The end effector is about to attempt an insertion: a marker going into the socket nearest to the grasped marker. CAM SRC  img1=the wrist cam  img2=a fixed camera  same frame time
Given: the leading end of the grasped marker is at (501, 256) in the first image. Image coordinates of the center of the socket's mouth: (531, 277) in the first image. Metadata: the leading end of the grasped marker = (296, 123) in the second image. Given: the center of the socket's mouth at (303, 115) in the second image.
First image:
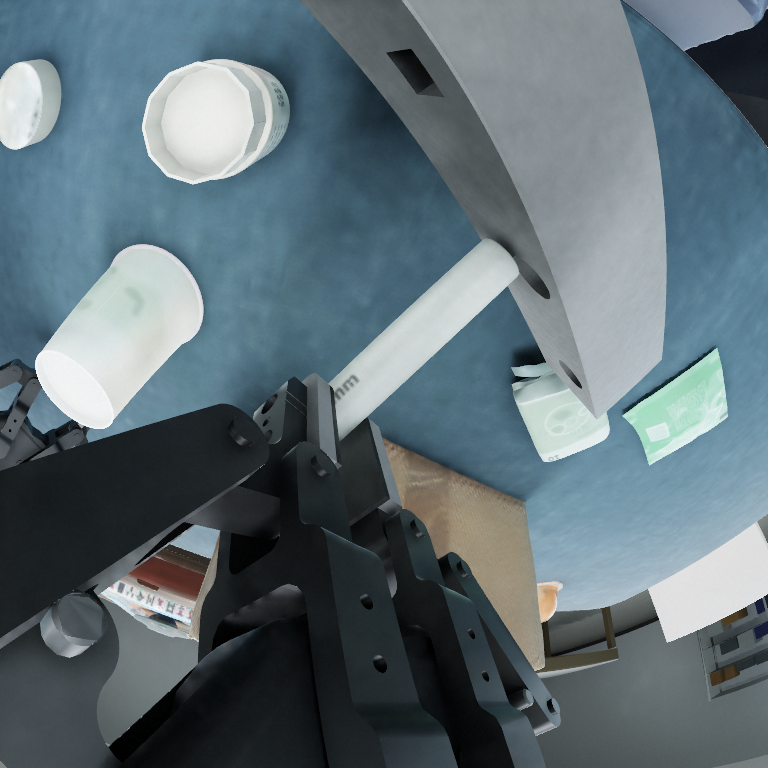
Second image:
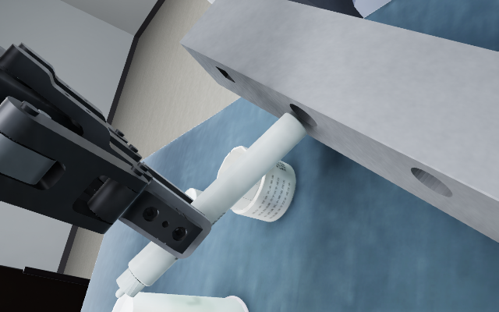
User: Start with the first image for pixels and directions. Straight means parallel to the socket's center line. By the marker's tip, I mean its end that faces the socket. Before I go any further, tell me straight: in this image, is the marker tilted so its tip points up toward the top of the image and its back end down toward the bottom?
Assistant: Yes

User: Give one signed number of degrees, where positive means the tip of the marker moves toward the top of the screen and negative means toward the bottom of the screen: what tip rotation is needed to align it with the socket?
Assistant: -2.4

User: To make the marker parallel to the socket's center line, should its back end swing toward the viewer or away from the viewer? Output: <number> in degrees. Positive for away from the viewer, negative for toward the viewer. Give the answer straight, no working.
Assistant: 6.6

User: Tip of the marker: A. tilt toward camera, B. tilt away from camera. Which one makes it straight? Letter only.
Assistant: A

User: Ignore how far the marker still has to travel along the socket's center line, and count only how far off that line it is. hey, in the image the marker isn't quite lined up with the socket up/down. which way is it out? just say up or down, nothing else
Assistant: up

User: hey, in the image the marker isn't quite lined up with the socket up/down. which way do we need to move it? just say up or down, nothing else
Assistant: down
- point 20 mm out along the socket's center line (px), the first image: (483, 319)
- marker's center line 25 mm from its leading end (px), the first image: (443, 310)
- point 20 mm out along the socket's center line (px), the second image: (276, 147)
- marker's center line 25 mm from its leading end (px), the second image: (260, 157)
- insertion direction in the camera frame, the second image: [0.64, -0.77, 0.06]
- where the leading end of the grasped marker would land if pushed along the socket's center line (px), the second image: (300, 118)
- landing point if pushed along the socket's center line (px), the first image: (508, 250)
